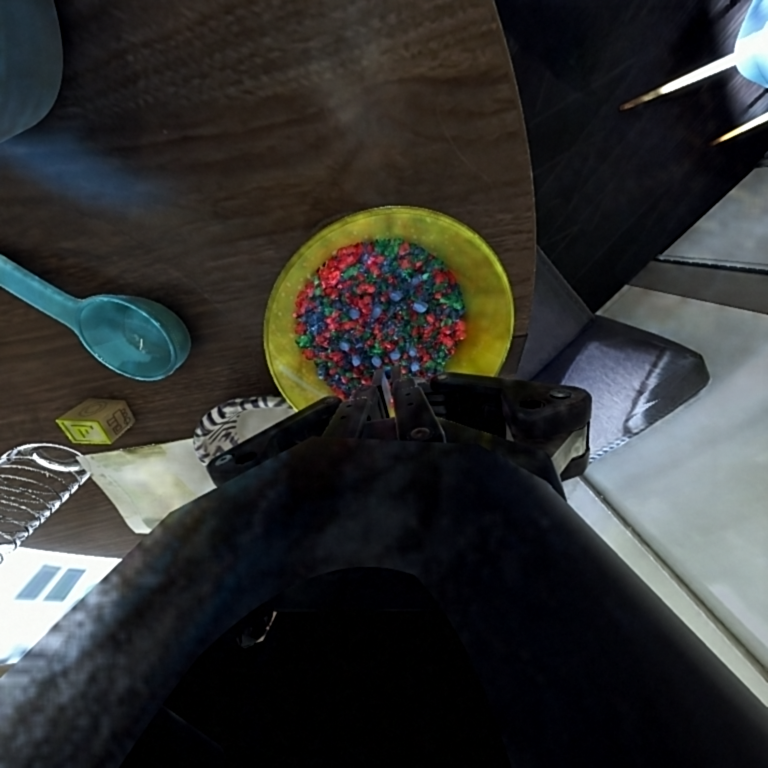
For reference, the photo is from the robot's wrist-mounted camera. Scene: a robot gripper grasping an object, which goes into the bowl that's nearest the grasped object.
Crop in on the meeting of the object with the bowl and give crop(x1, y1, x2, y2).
crop(150, 30, 620, 500)
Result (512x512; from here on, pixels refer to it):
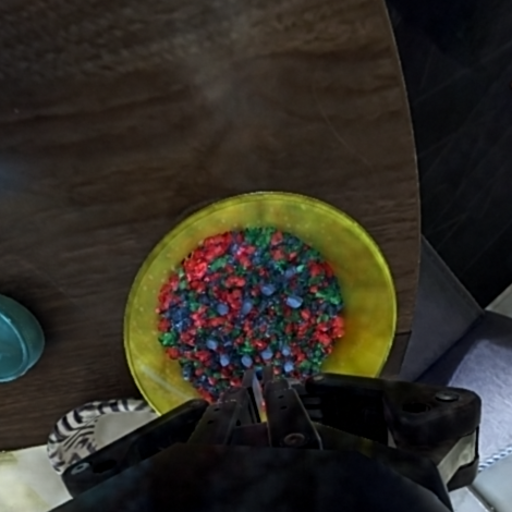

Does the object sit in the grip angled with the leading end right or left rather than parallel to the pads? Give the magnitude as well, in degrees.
Hard to tell from this view: probably between 30 degrees left and 4 degrees right. I'd look again from closer, or from another side.

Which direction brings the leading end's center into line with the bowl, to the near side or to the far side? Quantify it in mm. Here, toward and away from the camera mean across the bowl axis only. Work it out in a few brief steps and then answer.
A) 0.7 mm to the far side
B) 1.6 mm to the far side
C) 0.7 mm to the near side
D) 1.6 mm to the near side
Leading end at (259, 371), bowl at (267, 359)
Gap along the axis ≈ 8.7 mm
Pushed straight in, it lands at (257, 365)
Its miss has a component of 2.0 px to the far side
Scale that way ≈ 1.29 px/mm
Offset = 2.0 / 1.29 = 1.6 mm
Answer: D

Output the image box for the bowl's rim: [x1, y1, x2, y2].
[128, 200, 391, 447]

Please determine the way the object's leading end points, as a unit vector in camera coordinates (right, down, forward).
[-0.07, -0.68, 0.73]

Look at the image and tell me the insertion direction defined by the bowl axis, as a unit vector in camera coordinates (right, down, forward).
[-0.14, -0.57, 0.81]

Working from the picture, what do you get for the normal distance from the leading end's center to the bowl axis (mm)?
7.4 mm
